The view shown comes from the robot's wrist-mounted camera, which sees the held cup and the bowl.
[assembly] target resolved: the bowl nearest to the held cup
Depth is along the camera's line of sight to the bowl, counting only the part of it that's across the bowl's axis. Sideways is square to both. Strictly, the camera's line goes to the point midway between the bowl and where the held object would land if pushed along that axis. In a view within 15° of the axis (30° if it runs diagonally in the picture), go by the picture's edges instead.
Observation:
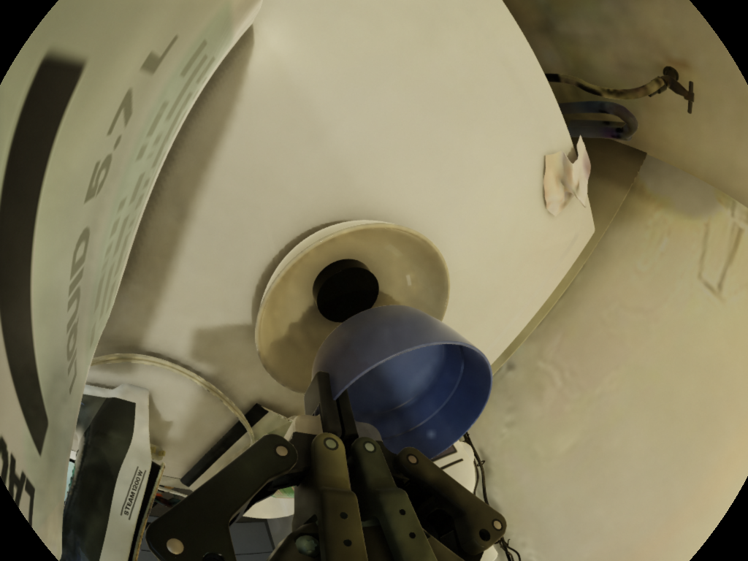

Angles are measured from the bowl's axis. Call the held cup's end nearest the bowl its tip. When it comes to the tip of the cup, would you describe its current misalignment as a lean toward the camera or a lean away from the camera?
Away
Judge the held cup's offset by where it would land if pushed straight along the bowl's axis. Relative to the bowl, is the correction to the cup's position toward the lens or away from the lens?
Toward the lens
